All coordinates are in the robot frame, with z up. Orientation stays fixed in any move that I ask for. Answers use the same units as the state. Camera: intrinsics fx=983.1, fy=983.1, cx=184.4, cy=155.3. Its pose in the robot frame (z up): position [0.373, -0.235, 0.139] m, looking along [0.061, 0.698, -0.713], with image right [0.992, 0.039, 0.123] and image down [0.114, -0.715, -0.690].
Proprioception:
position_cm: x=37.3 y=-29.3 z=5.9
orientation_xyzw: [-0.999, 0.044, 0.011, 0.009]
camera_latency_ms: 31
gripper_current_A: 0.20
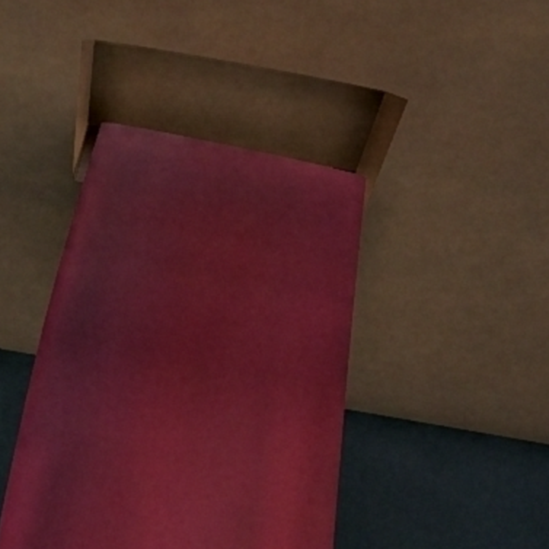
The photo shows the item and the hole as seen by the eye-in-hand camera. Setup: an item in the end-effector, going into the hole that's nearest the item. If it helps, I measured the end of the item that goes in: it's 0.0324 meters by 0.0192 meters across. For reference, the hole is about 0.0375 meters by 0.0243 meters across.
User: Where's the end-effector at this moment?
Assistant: x=37.3 y=-29.3 z=5.9

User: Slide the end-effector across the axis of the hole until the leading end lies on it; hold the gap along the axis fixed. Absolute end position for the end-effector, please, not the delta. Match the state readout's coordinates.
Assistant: x=37.3 y=-29.3 z=6.8
